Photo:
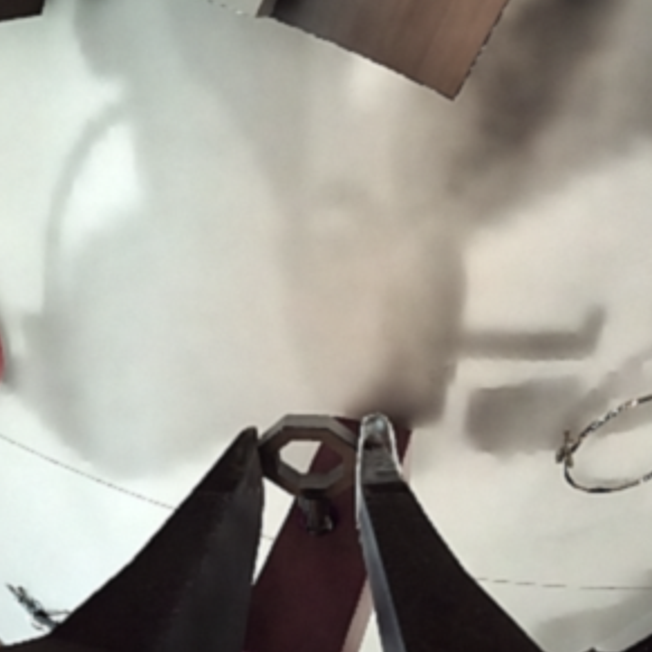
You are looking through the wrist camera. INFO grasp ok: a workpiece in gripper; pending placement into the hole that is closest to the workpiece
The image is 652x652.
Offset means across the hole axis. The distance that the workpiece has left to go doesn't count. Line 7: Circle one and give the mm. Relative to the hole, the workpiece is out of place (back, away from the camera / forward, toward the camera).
Forward, toward the camera, 7.3 mm

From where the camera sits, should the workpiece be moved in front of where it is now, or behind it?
behind

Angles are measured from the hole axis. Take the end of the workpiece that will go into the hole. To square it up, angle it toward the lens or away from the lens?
Away from the lens

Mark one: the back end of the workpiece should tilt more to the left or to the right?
left

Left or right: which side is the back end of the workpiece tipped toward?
Right
